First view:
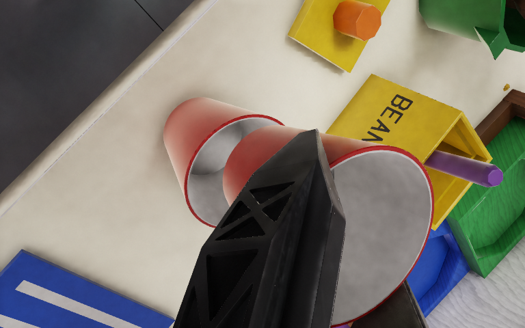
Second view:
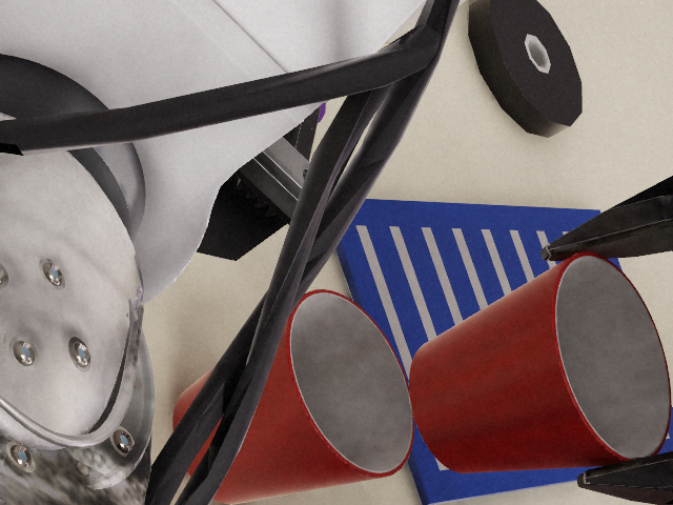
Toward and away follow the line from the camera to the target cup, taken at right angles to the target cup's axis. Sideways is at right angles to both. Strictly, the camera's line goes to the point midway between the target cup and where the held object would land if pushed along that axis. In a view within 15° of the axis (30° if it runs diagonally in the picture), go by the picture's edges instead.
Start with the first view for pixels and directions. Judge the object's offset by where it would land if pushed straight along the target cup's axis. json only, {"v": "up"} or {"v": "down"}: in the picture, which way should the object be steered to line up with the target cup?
{"v": "down"}
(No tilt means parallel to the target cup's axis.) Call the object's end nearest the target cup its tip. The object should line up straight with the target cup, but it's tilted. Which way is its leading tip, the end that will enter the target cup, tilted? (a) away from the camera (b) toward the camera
a
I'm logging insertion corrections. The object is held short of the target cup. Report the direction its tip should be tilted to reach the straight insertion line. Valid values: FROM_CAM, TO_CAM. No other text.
TO_CAM
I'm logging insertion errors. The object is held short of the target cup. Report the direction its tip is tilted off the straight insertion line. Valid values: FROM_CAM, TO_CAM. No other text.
FROM_CAM
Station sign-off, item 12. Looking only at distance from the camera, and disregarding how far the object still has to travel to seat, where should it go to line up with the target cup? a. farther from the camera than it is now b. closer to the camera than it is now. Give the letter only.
a
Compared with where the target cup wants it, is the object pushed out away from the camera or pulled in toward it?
Pulled in
